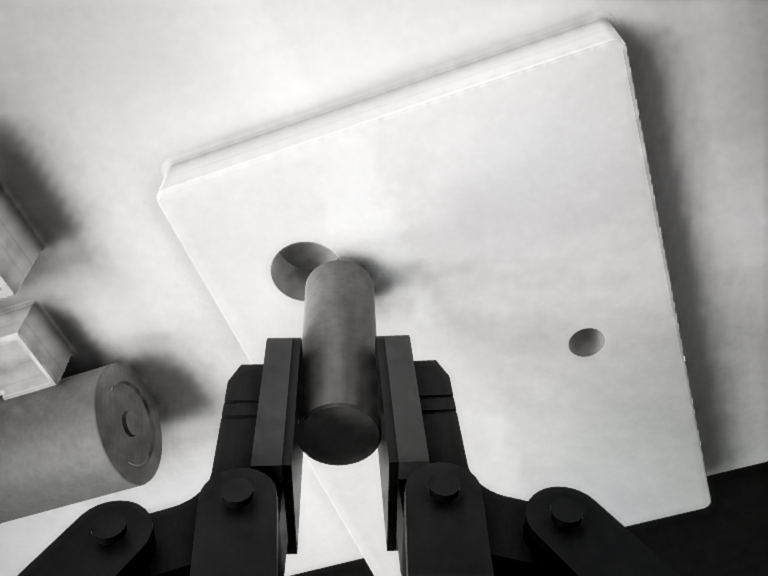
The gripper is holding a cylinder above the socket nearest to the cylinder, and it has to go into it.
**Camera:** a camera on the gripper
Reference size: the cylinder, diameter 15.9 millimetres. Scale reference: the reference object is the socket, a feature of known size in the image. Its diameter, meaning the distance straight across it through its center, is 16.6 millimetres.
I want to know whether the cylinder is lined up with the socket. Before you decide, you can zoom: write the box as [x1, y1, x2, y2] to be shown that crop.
[210, 150, 510, 450]
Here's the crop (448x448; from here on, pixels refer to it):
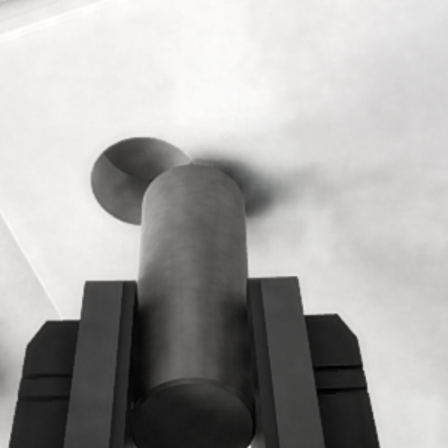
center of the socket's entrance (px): (144, 183)
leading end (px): (193, 205)
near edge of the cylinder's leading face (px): (197, 162)
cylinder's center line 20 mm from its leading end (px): (193, 284)
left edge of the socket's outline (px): (91, 179)
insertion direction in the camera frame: [-0.02, -0.58, 0.82]
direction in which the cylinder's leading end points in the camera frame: [-0.04, -0.56, 0.83]
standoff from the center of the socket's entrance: 3.7 mm
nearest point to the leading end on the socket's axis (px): (143, 196)
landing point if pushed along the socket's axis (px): (194, 192)

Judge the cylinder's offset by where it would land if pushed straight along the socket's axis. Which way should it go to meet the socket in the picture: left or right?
Left

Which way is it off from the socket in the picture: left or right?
Right

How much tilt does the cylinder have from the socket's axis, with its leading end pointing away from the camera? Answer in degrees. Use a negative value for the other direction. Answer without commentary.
1

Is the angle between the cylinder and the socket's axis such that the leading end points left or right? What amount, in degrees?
1 degree left

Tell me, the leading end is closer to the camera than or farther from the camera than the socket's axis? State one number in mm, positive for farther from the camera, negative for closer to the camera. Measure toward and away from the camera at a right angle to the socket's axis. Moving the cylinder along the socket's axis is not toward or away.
1.1
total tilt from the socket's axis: 2 degrees
